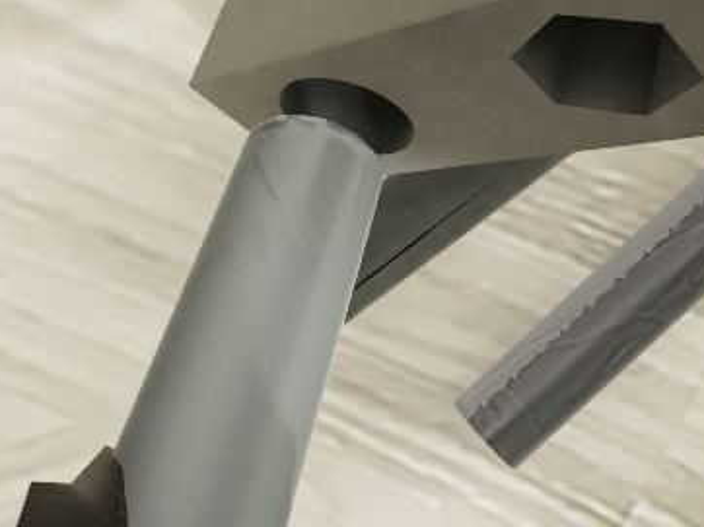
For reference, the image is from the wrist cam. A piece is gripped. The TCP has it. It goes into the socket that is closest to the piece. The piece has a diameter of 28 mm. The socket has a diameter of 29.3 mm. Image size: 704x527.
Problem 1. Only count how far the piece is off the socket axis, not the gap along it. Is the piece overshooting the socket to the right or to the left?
left
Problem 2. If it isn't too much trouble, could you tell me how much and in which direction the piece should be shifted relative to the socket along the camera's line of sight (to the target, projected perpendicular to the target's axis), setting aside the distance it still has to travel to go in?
6.1 mm away from the camera
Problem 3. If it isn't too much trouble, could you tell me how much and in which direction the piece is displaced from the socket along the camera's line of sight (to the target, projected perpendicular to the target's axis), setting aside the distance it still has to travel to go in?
6.1 mm toward the camera
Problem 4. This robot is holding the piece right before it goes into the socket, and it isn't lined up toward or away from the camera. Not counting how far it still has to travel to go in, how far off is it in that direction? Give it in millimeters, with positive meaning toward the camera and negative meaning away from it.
+6.1 mm
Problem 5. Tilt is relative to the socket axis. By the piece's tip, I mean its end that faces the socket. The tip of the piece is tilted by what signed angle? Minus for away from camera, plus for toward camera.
-16°
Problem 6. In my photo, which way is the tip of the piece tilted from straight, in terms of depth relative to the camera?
Away from the camera
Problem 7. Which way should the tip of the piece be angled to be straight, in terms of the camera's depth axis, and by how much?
Toward the camera, 16°
